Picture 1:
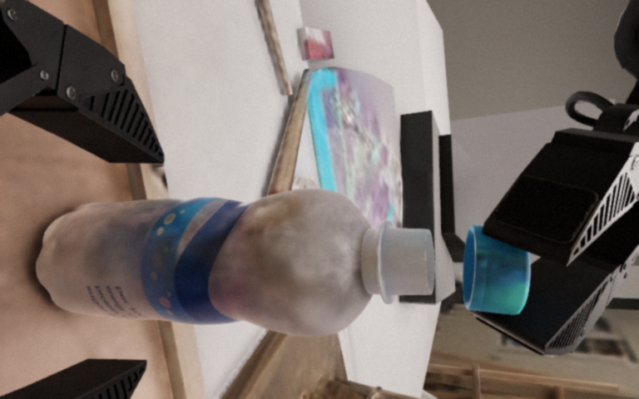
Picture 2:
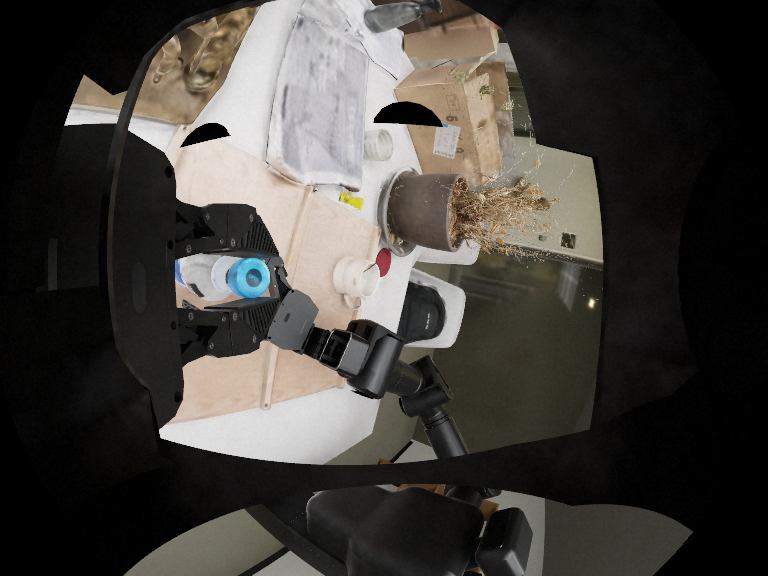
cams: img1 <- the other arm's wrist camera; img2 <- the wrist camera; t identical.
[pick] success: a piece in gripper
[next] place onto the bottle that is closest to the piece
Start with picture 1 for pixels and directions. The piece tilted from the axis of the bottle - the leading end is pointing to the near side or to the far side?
Near side

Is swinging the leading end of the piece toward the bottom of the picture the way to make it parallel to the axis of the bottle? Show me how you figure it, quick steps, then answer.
Leading end at [468, 266]
10 mm back along its center line: [497, 269]
If it were straight, that would be at [498, 267]
The difference has a component of 2.8 px toward the bottom of the picture
At about 2.81 px/mm, that's 2.8 / 2.81 = 1.0 mm
Its back end leans asin(1.0 / 10) = 6° that way, so its leading end points toward the top of the picture
So: Yes

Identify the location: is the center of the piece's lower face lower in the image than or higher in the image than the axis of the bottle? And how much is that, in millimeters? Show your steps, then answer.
Leading end at [468, 266], bottle at [430, 261]
Gap along the axis ≈ 13.8 mm
Pushed straight on, it lands at [430, 266]
Its miss has a component of 4.6 px toward the bottom of the picture
Scale that way ≈ 2.64 px/mm
Offset = 4.6 / 2.64 = 1.7 mm
So: 1.7 mm lower
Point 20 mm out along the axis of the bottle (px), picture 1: [486, 262]
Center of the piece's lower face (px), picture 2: [244, 277]
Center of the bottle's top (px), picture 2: [236, 277]
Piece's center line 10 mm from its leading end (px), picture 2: [250, 277]
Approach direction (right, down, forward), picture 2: [-0.86, -0.20, 0.48]
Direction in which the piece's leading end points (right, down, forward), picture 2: [-0.81, -0.03, 0.59]
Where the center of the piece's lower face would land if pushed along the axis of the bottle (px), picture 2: [236, 275]
